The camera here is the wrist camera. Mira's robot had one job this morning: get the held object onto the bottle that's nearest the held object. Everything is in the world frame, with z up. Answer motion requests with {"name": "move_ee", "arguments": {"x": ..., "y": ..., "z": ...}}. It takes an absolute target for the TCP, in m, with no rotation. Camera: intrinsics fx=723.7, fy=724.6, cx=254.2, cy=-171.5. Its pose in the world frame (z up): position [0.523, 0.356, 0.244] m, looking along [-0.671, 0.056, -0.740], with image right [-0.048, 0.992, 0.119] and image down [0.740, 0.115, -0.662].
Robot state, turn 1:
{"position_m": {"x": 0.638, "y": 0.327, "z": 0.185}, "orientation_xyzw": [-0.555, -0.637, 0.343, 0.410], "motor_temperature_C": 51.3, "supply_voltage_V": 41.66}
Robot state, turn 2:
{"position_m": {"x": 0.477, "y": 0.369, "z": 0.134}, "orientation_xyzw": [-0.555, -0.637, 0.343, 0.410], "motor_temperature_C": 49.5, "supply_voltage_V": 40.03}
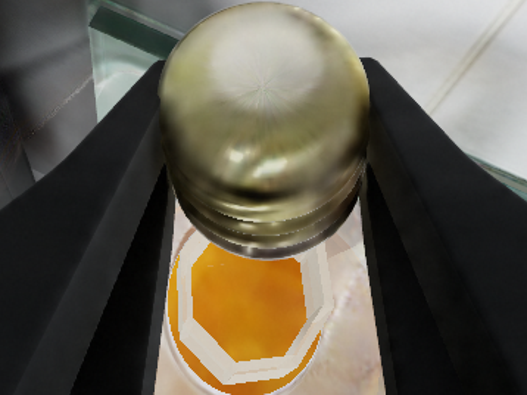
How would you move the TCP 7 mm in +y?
{"name": "move_ee", "arguments": {"x": 0.477, "y": 0.376, "z": 0.134}}
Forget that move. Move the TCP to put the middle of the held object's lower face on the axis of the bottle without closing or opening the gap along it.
{"name": "move_ee", "arguments": {"x": 0.491, "y": 0.370, "z": 0.134}}
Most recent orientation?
[-0.555, -0.637, 0.343, 0.410]
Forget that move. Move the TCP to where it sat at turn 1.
{"name": "move_ee", "arguments": {"x": 0.638, "y": 0.327, "z": 0.185}}
